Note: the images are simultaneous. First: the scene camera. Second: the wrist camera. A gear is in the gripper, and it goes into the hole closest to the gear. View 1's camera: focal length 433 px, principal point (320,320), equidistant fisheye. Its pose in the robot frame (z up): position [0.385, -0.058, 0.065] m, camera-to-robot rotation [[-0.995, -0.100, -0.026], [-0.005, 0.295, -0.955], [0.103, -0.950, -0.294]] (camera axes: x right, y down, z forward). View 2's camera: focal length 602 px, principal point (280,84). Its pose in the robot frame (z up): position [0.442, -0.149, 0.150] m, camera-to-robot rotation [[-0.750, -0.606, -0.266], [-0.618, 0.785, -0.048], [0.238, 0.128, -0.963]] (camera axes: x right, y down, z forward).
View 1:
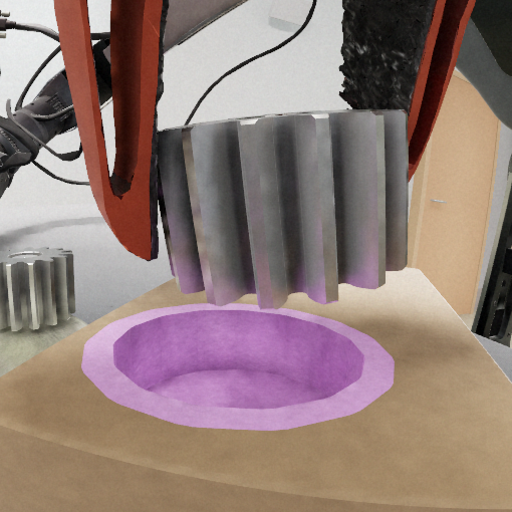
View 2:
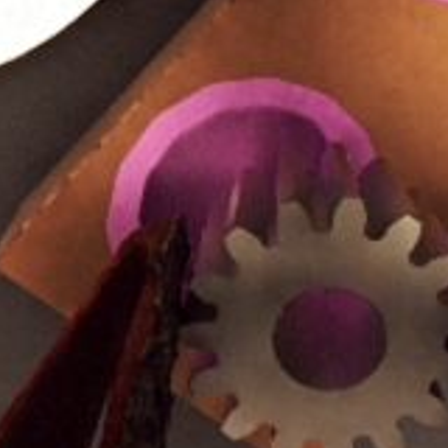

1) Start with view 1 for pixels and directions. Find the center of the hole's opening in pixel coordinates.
(239,346)
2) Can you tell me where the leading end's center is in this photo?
(289,257)
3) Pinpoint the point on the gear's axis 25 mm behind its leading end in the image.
(277,116)
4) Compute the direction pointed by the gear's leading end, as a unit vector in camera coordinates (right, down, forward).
[0.06, 0.88, 0.48]
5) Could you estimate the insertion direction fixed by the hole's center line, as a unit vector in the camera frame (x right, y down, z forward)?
[-0.10, 0.95, 0.29]
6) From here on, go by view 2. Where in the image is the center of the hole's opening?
(254,218)
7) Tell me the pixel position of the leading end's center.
(319,254)
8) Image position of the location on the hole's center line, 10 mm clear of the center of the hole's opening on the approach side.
(265,236)
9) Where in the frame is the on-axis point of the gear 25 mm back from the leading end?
(329,338)
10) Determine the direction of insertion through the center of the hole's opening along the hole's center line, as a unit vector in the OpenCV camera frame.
[-0.24, -0.13, 0.96]
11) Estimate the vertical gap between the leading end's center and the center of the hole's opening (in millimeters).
16.4 mm
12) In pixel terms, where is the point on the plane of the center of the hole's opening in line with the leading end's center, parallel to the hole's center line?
(295,222)
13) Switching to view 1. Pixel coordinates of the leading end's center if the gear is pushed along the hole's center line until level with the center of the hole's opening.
(282,342)
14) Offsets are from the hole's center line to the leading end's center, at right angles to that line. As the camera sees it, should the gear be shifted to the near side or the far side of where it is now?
the near side
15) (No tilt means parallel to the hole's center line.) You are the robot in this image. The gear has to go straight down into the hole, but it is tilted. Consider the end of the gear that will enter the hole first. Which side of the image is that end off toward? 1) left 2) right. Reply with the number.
2
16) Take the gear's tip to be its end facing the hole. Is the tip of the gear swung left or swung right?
It's swung right.
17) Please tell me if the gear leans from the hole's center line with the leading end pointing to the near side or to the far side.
Far side
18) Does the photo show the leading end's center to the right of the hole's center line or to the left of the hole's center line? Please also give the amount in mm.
Right, 8.0 mm
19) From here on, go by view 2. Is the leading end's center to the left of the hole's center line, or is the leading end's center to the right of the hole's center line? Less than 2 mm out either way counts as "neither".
Right
